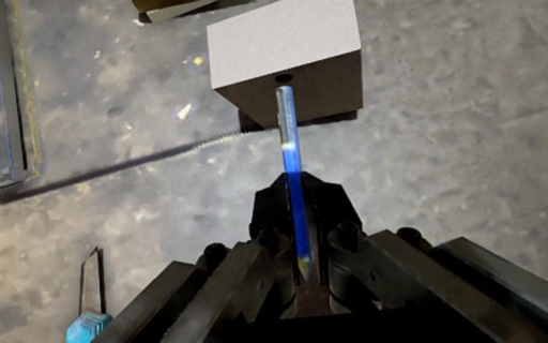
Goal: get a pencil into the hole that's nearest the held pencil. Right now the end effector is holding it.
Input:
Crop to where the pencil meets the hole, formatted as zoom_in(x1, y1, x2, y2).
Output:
zoom_in(220, 30, 330, 140)
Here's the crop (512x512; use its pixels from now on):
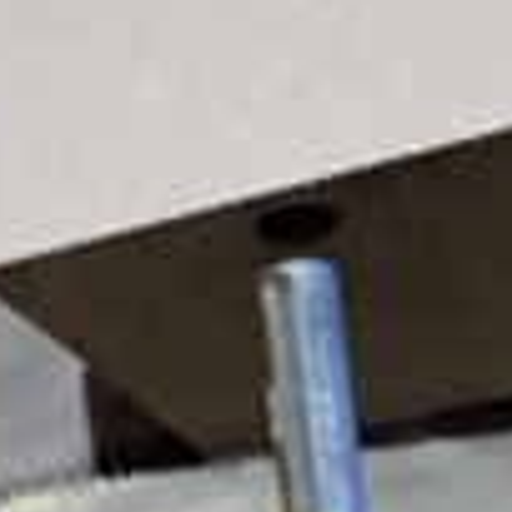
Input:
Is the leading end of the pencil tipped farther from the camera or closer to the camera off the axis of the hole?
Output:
closer
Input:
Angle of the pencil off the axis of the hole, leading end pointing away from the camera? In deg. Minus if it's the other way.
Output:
-9
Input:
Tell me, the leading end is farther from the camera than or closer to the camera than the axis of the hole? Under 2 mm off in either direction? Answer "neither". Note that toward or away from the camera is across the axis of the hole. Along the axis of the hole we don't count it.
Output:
closer
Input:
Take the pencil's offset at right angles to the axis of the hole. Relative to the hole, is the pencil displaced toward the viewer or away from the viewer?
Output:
Toward the viewer
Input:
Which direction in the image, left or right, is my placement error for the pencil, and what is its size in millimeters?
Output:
Left, 0.9 mm
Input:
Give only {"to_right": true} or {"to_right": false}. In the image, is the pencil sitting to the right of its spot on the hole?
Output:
{"to_right": false}
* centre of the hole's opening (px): [297, 224]
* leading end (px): [295, 273]
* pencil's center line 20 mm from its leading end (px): [319, 467]
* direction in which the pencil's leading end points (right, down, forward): [-0.12, -0.99, 0.00]
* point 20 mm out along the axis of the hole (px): [320, 404]
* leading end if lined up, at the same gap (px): [305, 286]
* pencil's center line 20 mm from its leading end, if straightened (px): [318, 460]
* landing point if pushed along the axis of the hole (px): [287, 210]
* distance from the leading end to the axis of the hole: 0.36 cm
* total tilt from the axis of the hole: 9°
